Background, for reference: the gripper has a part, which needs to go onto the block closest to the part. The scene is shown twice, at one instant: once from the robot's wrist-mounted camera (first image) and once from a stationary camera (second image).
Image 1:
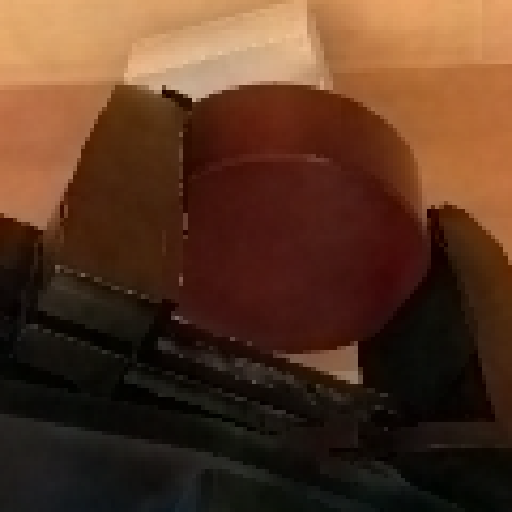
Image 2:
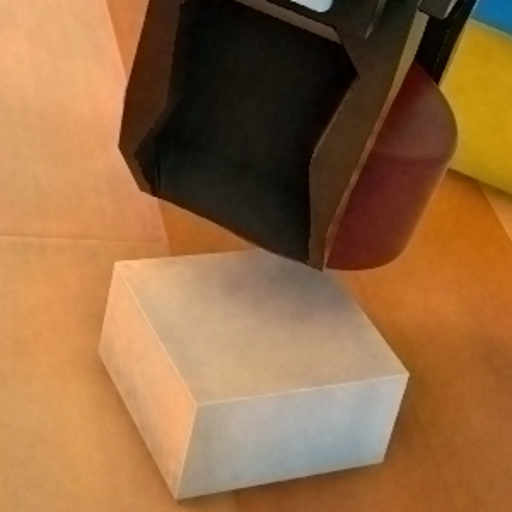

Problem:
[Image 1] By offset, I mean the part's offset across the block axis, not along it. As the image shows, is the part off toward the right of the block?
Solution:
Yes
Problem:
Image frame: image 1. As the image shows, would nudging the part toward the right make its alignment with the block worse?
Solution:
Yes
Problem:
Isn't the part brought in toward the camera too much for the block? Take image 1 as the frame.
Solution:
Yes
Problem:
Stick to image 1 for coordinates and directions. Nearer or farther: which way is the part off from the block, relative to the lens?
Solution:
Nearer
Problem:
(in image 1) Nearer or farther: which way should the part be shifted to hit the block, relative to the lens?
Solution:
Farther
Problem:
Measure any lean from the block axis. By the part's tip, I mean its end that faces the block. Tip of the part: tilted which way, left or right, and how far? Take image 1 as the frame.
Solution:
2° to the right
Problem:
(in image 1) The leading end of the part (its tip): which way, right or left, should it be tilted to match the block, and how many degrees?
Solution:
Left, 2°
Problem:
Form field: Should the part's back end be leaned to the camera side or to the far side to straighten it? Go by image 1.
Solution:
The back end should be leaned 16° to the camera side.
